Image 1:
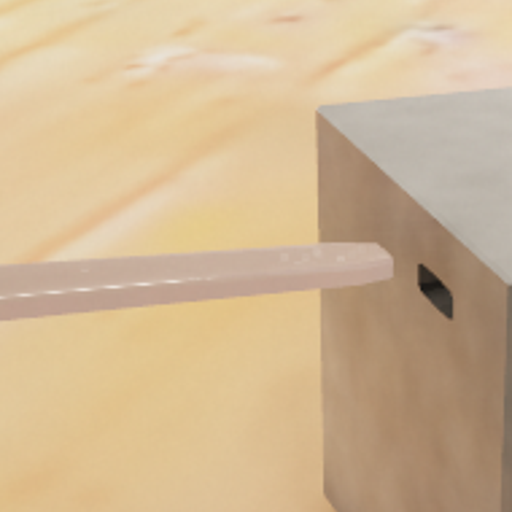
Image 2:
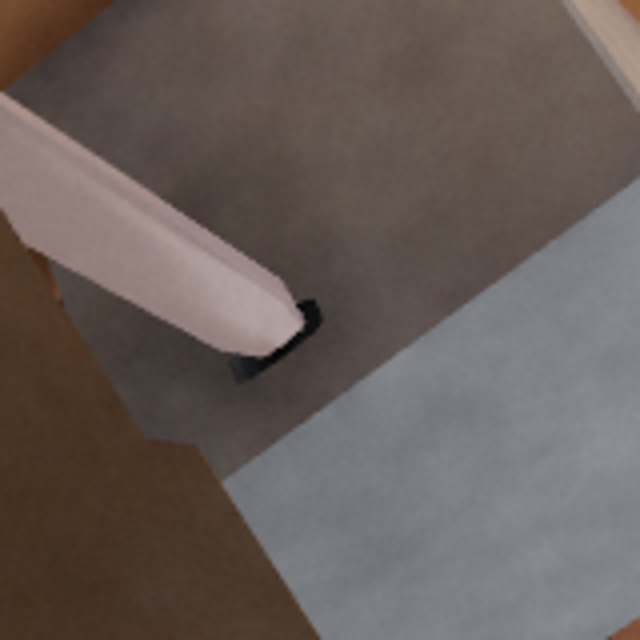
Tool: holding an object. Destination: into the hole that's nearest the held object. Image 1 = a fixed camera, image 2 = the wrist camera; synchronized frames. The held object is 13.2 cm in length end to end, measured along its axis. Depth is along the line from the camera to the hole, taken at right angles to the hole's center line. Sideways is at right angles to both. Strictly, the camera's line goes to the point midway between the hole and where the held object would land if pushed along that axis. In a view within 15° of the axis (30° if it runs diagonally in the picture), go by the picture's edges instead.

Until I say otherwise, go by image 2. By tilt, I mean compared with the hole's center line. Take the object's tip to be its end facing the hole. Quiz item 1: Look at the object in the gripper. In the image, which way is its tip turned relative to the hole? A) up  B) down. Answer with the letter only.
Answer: A
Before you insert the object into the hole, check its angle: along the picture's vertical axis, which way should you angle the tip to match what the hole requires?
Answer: Down
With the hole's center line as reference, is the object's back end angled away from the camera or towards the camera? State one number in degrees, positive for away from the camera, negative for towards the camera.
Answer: -4
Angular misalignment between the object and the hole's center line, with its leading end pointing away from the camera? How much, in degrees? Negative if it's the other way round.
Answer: 4
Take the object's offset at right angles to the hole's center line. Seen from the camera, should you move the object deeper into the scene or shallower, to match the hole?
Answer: Deeper
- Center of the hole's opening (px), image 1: (435, 291)
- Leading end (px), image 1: (383, 260)
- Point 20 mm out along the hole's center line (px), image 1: (173, 336)
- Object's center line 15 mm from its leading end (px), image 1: (186, 276)
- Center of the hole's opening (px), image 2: (275, 340)
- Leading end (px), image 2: (277, 331)
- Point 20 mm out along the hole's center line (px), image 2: (83, 192)
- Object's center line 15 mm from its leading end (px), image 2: (132, 242)
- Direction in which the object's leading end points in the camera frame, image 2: [0.61, 0.46, 0.65]
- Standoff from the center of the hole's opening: 0.37 cm
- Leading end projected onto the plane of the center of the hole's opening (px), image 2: (310, 356)
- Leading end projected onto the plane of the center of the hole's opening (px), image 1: (427, 253)
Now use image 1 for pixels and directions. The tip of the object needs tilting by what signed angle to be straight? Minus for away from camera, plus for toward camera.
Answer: +5°
